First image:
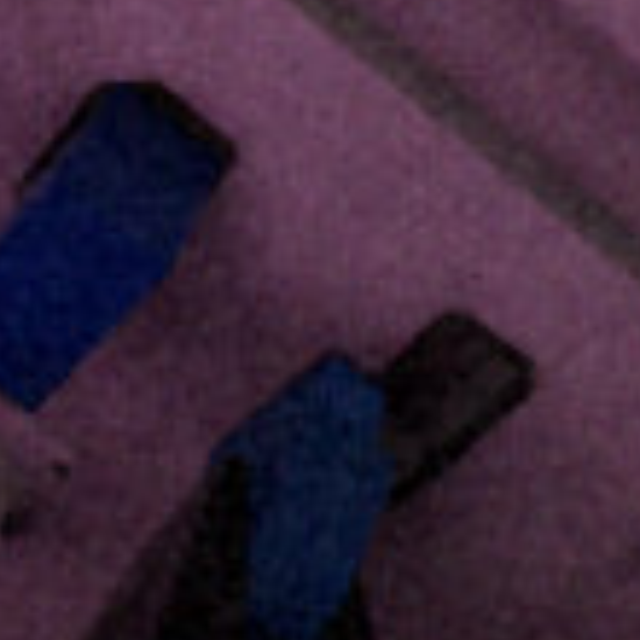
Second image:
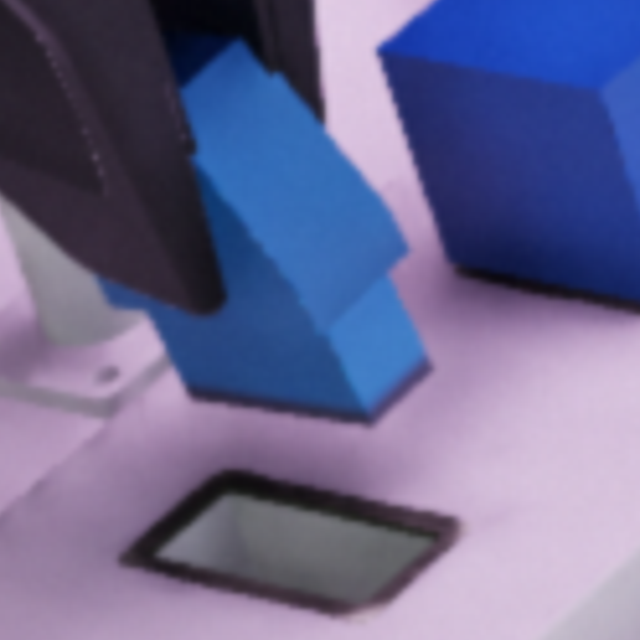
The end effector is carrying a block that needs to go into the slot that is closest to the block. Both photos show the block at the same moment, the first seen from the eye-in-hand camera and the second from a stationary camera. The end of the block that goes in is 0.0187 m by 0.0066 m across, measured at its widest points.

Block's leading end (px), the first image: [298, 415]
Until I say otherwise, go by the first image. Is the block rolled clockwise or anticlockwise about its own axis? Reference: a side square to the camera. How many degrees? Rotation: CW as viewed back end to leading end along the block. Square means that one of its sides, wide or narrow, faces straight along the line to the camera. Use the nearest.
28° clockwise
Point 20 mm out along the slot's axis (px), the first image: [393, 564]
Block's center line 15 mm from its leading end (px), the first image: [264, 543]
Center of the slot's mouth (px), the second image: [292, 543]
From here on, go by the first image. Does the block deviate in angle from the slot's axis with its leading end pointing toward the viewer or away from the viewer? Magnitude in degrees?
6° toward
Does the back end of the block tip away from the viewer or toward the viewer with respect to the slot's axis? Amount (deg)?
6° away
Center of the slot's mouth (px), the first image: [422, 412]
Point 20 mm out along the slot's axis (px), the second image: [201, 294]
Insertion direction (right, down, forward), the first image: [0.16, -0.39, 0.90]
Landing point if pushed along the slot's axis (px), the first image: [309, 380]
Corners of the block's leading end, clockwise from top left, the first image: [213, 443], [334, 345], [389, 385], [266, 480]
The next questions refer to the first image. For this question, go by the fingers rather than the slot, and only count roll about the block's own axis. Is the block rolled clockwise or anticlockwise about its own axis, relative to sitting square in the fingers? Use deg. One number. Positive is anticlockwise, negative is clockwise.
-1
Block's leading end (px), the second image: [311, 384]
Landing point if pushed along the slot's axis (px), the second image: [334, 448]
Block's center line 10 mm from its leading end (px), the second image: [251, 264]
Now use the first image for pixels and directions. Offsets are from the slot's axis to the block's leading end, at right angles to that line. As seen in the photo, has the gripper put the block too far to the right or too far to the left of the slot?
It has put it too far to the left.
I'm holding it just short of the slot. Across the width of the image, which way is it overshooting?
To the left.
